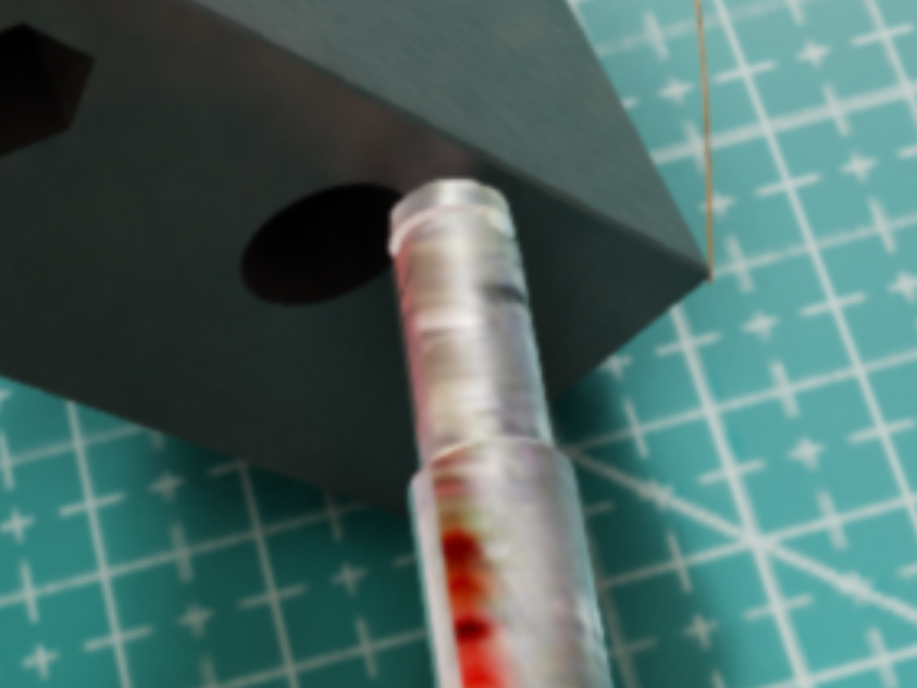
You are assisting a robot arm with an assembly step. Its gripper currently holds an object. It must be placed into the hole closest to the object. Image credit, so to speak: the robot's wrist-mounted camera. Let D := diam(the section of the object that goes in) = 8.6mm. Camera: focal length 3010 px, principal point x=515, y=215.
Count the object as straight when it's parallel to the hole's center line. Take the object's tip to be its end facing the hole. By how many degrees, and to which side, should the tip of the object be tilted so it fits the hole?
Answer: 13° to the left
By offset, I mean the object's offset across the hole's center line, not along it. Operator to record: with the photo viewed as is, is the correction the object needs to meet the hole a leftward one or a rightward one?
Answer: Leftward
